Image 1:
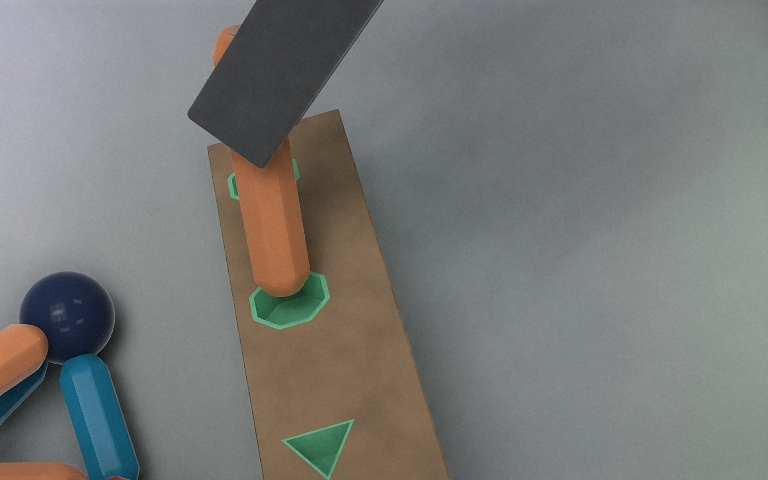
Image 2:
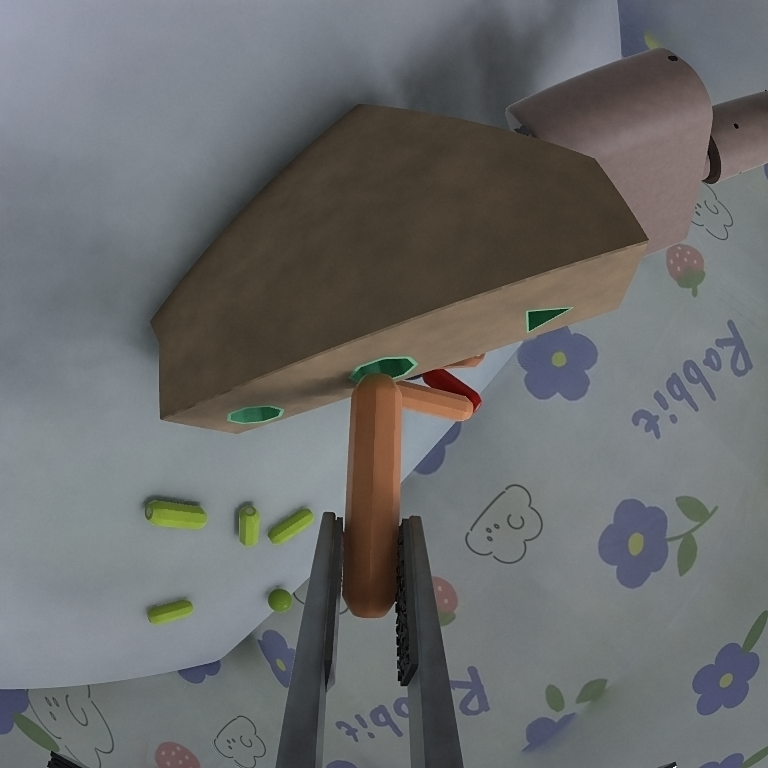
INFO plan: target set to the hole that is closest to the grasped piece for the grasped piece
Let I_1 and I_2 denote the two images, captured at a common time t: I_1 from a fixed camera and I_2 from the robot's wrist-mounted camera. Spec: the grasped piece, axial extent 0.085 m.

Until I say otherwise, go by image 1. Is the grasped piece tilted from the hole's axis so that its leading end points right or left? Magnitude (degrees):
Left, 8 degrees
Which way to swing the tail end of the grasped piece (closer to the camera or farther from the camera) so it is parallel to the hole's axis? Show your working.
If it were straight, the grasped piece would be seen about 47° from end-on
It's seen about 59° from end-on
Its tail end leans 59 - 47 = 12° farther from the camera, so its leading end points closer to the camera
Answer: Closer
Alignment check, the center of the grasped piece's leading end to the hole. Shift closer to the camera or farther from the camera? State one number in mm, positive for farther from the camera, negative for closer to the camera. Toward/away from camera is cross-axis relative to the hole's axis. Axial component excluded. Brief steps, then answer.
Image 1: leading end at [284, 287], hole at [289, 297]
Image 2: leading end at [377, 378], hole at [383, 371]
Let g be the gap along the axis, d the offset away from image 1's camera, and s the offset to the right in image 1
s ≈ -0.4 mm
In image 1 it looks 3.3 mm out along the axis: 0.73 g + 0.69 d = 3.3
In image 2 it looks -2.7 mm across the axis (right is positive): -0.93 d - 0.38 s = -2.7
Solving: g = 1.6 mm, d = 3.1 mm
Answer: -3.1
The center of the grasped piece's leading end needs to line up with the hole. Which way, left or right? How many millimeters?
Right, 0.4 mm
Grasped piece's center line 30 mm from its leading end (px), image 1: [269, 202]
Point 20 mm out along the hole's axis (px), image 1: [272, 251]
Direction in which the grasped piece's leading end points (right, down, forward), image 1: [0.11, 0.86, 0.50]
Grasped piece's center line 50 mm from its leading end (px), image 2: [372, 516]
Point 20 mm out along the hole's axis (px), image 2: [395, 423]
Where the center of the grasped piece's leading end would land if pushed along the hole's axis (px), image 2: [376, 374]
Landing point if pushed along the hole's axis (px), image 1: [285, 291]
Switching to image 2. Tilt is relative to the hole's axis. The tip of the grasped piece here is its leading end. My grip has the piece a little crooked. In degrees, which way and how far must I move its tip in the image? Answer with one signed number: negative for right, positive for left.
14°
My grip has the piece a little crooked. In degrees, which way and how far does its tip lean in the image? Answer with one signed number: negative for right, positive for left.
-14°
